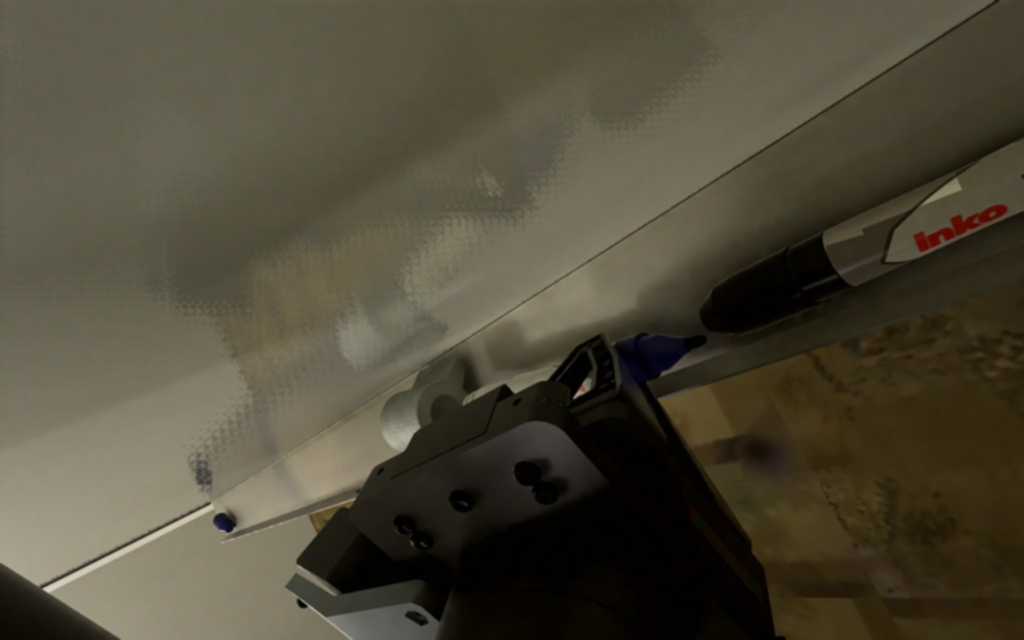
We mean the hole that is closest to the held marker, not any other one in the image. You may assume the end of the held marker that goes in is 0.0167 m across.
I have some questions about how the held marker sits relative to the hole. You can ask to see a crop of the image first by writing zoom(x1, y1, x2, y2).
zoom(420, 360, 520, 460)
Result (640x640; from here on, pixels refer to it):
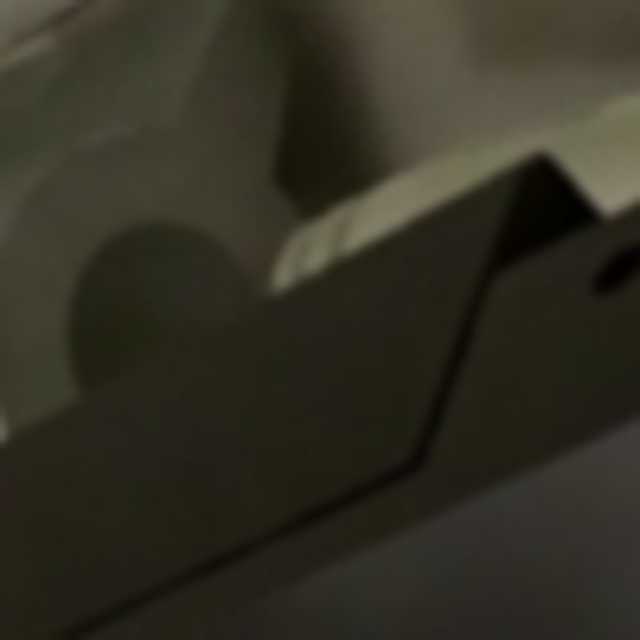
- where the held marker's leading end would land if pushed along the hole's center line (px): (220, 329)
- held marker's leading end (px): (339, 303)

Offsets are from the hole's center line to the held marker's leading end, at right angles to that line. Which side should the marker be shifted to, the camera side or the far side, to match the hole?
The camera side, 5 mm.

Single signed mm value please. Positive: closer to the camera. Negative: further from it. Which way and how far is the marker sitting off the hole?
-5
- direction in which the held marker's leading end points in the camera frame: [-0.65, 0.29, 0.70]
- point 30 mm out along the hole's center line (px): (395, 289)

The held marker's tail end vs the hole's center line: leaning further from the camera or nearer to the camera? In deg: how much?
2 deg further
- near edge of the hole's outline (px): (69, 361)
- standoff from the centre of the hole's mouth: 16 mm
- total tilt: 3 deg
